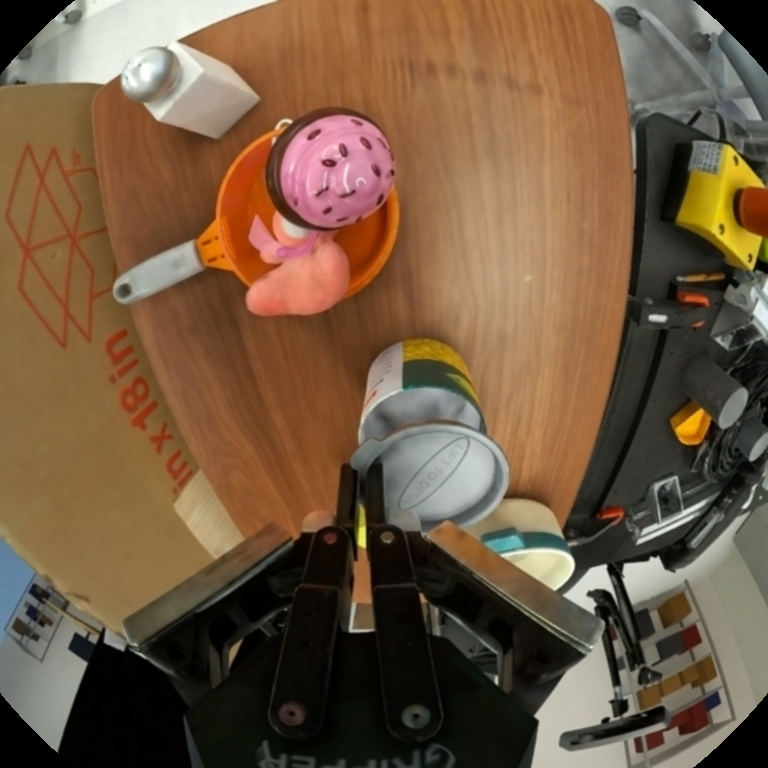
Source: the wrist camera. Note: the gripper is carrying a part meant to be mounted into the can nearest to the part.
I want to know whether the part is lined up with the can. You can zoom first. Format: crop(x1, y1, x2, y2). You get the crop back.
crop(300, 310, 570, 580)
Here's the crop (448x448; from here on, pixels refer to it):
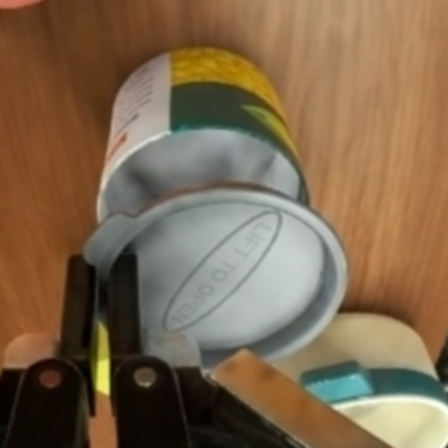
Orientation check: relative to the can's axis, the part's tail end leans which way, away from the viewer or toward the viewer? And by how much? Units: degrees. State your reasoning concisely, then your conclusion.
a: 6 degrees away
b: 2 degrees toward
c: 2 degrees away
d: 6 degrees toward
Leading end at [218, 274]
10 mm back along its center line: [221, 299]
If it were straight, that would be at [221, 302]
The difference has a component of 2.5 px toward the viewer
At about 2.54 px/mm, that's 2.5 / 2.54 = 1.0 mm
Its tail end leans asin(1.0 / 10) = 6° that way, so its leading end points away from the viewer
=> d
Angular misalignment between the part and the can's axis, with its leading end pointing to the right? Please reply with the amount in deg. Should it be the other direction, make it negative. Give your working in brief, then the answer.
Leading end at [218, 274]
10 mm back along its center line: [221, 299]
If it were straight, that would be at [221, 302]
The difference has a component of 0.8 px to the right
At about 3.93 px/mm, that's 0.8 / 3.93 = 0.2 mm
Its tail end leans asin(0.2 / 10) = 1° that way, so its leading end points to the left
=> -1
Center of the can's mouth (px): [204, 216]
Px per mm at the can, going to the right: 3.3
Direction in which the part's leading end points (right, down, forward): [0.04, -0.42, 0.91]
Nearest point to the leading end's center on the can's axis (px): [208, 275]
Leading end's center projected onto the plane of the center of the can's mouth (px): [213, 215]
